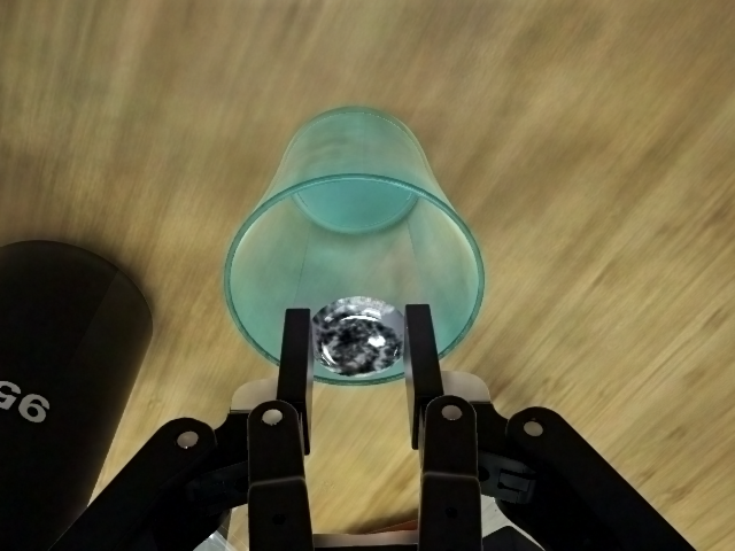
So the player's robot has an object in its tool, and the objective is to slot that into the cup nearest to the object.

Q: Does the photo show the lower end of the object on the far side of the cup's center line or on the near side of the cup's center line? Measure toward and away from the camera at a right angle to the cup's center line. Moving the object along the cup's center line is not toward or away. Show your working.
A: Leading end at (358, 338), cup at (354, 292)
Gap along the axis ≈ 8.3 mm
Pushed straight in, it lands at (358, 320)
Its miss has a component of 27.8 px to the far side
Scale that way ≈ 2.57 px/mm
Offset = 27.8 / 2.57 = 10.8 mm
Answer: Far side
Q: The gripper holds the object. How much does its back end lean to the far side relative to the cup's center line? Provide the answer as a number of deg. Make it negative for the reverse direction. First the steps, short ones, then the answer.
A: If it were straight, the object would be seen about 41° from end-on
It's seen about 40° from end-on
Its back end leans 41 - 40 = 1° to the near side, so its leading end points to the far side
Answer: -1
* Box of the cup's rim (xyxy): [229, 182, 478, 382]
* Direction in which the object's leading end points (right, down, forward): [-0.03, -0.57, 0.82]
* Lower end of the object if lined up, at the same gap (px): (354, 309)
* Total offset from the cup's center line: 10.9 mm
